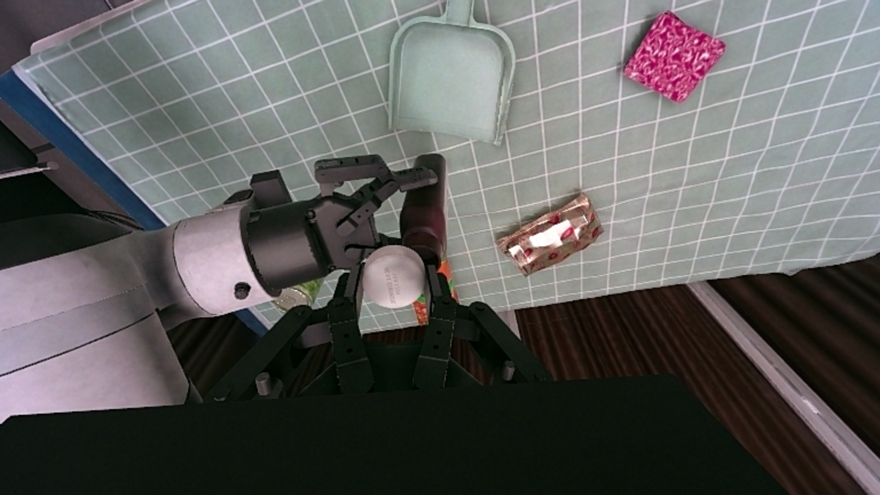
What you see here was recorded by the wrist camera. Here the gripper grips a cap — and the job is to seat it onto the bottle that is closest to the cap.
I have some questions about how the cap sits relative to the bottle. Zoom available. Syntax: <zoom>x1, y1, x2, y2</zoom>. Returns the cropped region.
<zoom>330, 160, 480, 310</zoom>
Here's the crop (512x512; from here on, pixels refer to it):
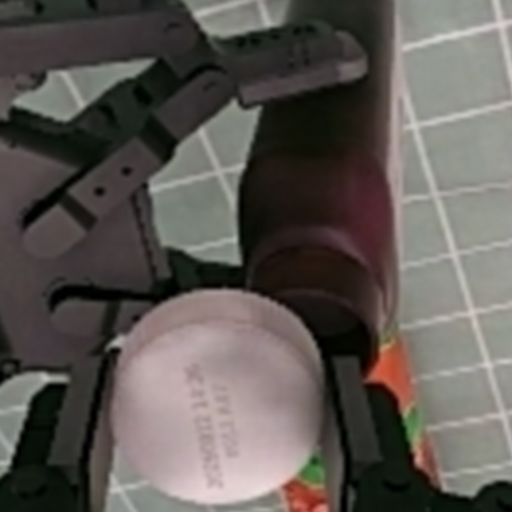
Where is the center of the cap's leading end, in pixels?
x=220, y=378
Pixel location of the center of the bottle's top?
x=308, y=345
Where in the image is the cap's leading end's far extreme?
x=211, y=461
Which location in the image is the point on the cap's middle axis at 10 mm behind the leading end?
x=220, y=406
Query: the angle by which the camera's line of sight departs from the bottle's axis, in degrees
41°
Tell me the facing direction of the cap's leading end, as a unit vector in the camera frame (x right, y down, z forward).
[-0.12, -0.46, 0.88]
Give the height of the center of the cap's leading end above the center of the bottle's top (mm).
33.6 mm
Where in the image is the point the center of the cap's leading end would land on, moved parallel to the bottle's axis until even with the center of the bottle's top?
x=242, y=279
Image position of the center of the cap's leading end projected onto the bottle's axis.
x=296, y=448
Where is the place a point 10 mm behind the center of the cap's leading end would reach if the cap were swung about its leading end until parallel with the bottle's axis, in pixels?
x=213, y=413
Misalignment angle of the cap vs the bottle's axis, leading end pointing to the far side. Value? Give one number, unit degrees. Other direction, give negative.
+12
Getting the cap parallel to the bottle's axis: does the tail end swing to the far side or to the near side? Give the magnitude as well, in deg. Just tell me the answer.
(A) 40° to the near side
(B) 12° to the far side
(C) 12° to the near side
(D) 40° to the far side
B
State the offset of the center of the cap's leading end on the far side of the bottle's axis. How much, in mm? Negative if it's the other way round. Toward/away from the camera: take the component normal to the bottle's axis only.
-17.0
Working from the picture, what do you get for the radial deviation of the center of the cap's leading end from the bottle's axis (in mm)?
24.5 mm
